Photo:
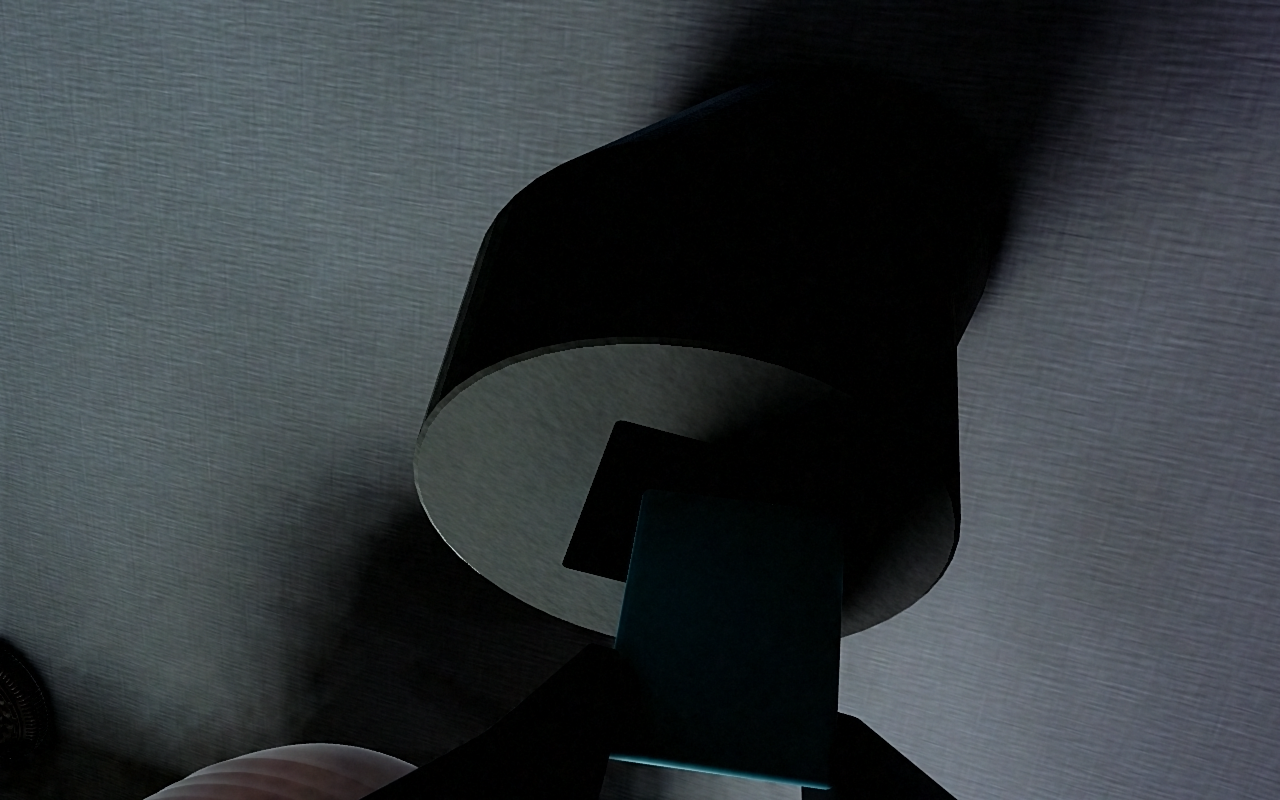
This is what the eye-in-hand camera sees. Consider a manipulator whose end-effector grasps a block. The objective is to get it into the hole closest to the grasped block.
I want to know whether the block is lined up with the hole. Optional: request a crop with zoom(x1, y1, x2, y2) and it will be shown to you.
zoom(460, 190, 1070, 800)
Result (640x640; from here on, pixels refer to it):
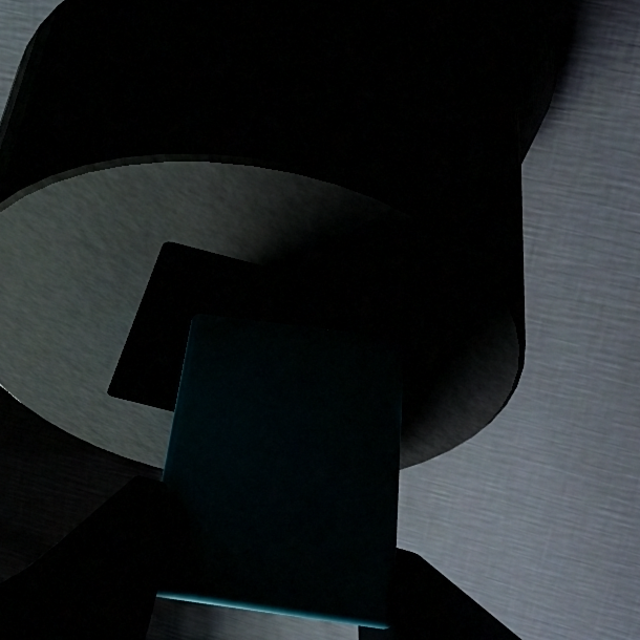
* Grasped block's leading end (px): (287, 408)
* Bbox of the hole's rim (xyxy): [106, 240, 377, 439]
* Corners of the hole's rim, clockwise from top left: (164, 240), (377, 295), (285, 439), (106, 394)
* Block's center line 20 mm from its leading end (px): (273, 531)
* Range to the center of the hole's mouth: 18.5 cm
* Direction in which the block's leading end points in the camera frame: [0.15, -0.73, 0.67]
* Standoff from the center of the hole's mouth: 4.3 mm
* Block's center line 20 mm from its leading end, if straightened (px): (273, 535)
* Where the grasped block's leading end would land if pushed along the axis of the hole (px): (290, 383)
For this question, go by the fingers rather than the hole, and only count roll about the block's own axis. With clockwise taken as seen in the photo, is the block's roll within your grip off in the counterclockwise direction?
Yes
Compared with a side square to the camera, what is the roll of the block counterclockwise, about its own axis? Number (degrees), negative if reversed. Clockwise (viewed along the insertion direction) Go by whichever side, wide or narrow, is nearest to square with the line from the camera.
0
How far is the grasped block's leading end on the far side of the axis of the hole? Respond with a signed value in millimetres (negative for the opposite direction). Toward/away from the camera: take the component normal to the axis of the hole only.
6.8
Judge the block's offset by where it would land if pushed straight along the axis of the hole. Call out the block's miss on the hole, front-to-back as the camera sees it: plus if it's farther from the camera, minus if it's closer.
+6.8 mm
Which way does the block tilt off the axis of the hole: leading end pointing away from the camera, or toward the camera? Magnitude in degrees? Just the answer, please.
3° away
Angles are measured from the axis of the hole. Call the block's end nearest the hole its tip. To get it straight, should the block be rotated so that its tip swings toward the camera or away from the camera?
Toward the camera
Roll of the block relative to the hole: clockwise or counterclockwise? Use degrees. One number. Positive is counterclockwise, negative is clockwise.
13
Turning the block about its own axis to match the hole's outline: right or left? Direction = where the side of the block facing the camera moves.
Right
